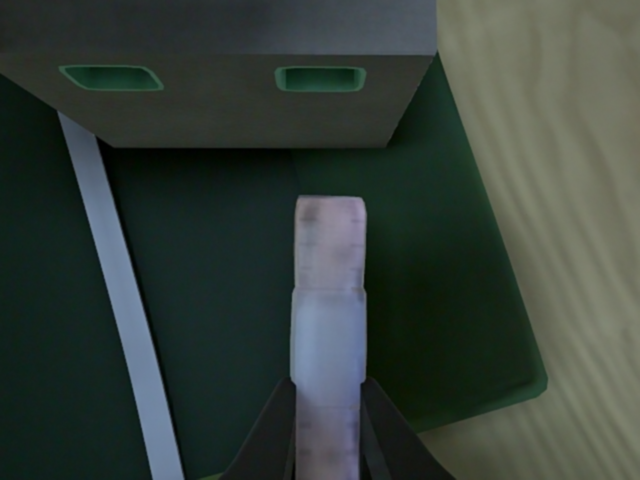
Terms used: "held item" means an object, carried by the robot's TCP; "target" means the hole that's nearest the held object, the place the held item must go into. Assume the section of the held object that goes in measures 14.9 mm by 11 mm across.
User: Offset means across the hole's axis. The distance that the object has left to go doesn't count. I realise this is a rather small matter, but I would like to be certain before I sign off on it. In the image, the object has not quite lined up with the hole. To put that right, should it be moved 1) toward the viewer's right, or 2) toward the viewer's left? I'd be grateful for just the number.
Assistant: 2
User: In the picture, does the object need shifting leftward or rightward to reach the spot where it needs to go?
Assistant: It needs shifting leftward.
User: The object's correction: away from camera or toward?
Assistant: Toward the camera.
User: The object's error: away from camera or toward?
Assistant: Away from the camera.
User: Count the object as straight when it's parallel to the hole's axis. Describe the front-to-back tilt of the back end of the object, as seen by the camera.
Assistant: Leaning toward the camera
